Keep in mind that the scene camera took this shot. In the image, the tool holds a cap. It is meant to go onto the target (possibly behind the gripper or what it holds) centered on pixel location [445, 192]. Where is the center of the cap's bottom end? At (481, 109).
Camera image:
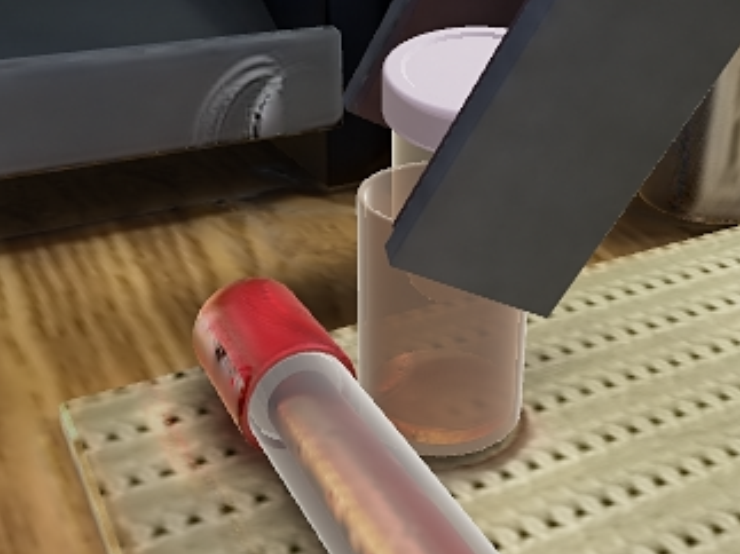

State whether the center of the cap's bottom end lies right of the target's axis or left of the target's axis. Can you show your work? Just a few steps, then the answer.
Lower end at (481, 109), target at (445, 192)
Gap along the axis ≈ 10.4 mm
Pushed straight on, it lands at (478, 190)
Its miss has a component of 33.3 px right
Scale that way ≈ 8.28 px/mm
Offset = 33.3 / 8.28 = 4.0 mm
Answer: Right
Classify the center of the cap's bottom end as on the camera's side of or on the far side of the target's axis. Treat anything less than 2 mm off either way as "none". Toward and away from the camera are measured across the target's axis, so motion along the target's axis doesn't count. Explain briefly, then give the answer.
Lower end at (481, 109), target at (445, 192)
Gap along the axis ≈ 10.4 mm
Pushed straight on, it lands at (478, 190)
Its miss has a component of 2.9 px away from the camera
Scale that way ≈ 3.24 px/mm
Offset = 2.9 / 3.24 = 0.9 mm
Answer: none
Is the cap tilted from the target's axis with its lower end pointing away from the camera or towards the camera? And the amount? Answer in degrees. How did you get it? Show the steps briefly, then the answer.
Lower end at (481, 109)
10 mm back along its center line: (483, 32)
If it were straight, that would be at (484, 27)
The difference has a component of 3.8 px towards the camera
At about 2.27 px/mm, that's 3.8 / 2.27 = 1.7 mm
Its rear end leans asin(1.7 / 10) = 10° that way, so its lower end points away from the camera
Answer: Away, 10°
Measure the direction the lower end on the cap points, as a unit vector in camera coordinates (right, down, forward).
[-0.01, 0.88, 0.48]
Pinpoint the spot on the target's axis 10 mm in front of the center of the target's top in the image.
(447, 114)
